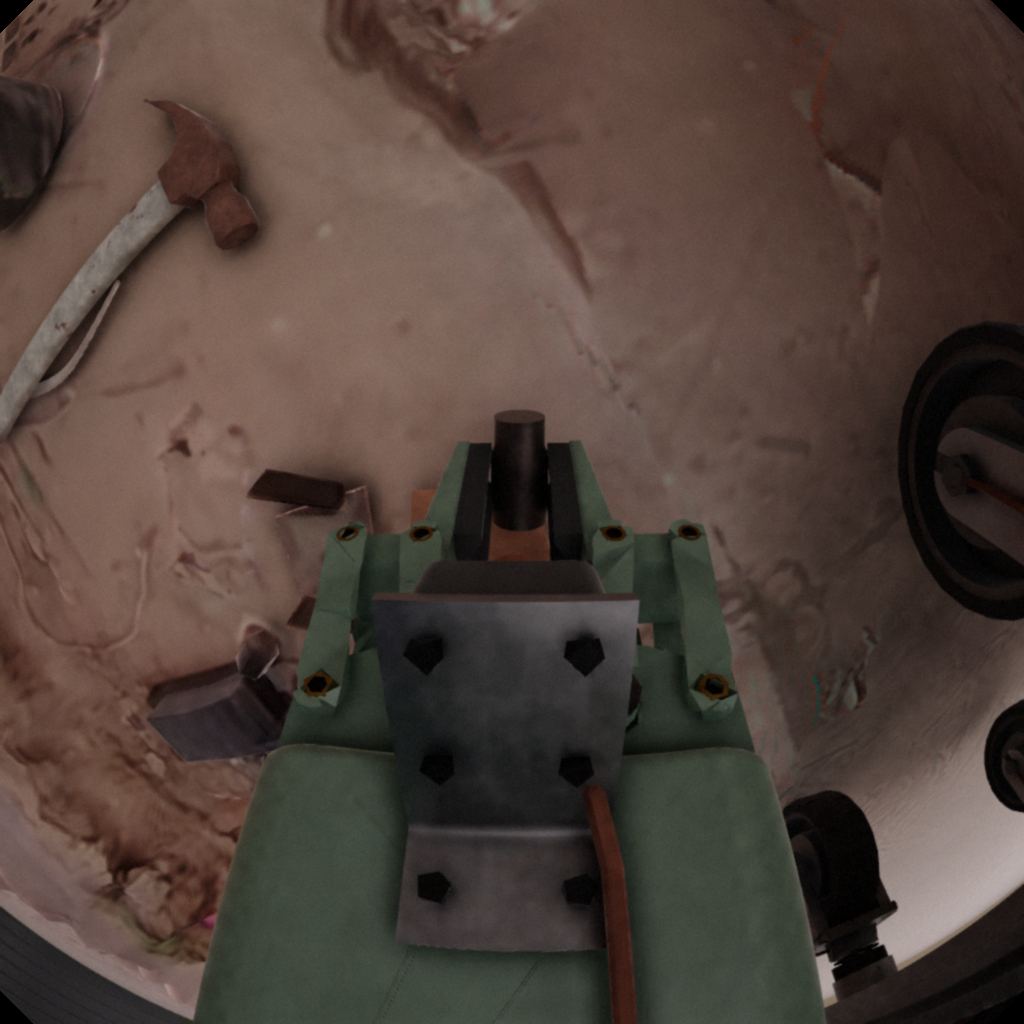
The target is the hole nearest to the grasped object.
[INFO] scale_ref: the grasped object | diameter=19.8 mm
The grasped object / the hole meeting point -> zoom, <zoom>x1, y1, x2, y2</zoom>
<zoom>410, 370, 710, 670</zoom>
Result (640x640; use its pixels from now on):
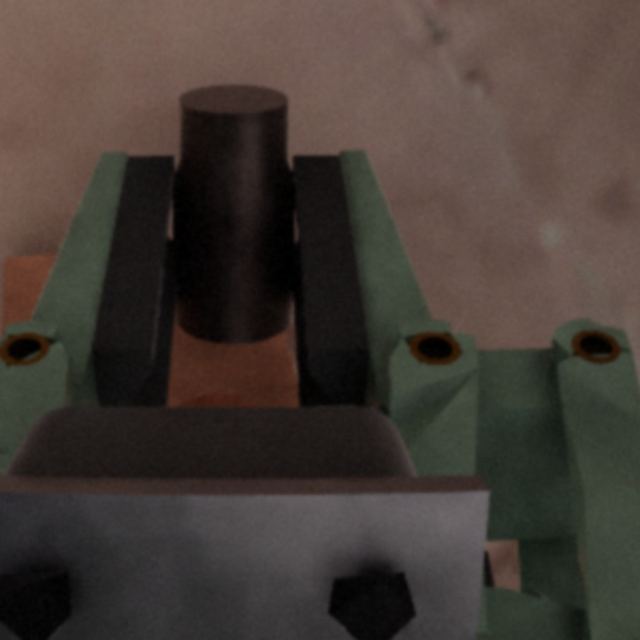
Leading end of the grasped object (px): (233, 315)
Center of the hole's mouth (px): (219, 431)
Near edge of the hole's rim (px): (218, 472)
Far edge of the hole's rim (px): (220, 393)
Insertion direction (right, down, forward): [-0.01, 0.79, 0.61]
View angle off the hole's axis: 45°
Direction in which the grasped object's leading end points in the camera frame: [0.01, 0.89, 0.45]
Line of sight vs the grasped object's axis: 62°
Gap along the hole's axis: 29.5 mm
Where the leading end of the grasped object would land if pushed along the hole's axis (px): (230, 438)
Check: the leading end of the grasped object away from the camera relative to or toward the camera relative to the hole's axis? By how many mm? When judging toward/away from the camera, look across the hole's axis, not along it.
Toward, 1.8 mm
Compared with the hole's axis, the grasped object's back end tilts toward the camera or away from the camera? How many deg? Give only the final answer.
Away, 11°
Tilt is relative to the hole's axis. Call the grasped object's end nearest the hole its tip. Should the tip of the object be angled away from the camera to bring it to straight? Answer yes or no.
yes
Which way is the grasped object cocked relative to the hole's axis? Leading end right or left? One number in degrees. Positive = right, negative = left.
1
